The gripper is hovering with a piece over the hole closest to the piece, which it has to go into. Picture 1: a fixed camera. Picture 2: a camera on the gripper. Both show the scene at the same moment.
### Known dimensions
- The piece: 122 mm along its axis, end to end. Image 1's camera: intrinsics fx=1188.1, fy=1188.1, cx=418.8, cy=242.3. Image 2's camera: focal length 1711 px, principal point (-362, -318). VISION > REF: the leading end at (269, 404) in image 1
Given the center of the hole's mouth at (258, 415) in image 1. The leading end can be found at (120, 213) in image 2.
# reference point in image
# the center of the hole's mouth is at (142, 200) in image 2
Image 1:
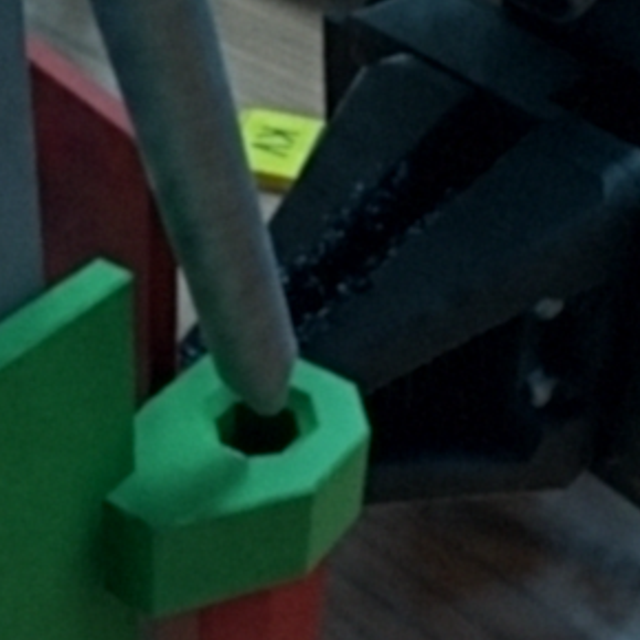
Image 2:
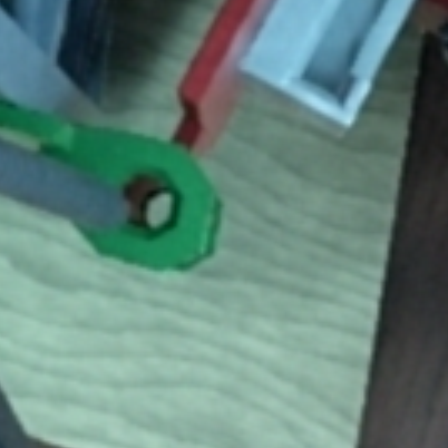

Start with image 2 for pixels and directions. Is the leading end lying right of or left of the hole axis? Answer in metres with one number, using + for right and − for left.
-0.0026

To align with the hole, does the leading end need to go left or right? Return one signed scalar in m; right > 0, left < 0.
0.0026

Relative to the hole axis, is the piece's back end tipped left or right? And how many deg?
17° left

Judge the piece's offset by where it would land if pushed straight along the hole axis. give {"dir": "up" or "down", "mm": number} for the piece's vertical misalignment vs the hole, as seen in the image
{"dir": "down", "mm": 1.7}

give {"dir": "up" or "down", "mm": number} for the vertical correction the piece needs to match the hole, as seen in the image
{"dir": "up", "mm": 1.7}

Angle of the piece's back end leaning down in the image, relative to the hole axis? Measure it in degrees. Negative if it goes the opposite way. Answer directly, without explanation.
-7

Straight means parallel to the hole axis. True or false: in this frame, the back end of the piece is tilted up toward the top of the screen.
True
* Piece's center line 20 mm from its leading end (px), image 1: (217, 229)
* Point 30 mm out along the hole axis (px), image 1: (278, 76)
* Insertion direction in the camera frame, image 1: [-0.12, 0.83, 0.55]
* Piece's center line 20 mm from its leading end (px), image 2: (56, 188)
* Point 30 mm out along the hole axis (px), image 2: (127, 191)
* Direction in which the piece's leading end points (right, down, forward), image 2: [0.58, 0.37, 0.72]
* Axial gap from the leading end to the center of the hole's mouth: 0.0039 m
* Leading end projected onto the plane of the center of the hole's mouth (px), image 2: (122, 214)
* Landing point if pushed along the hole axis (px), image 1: (266, 442)
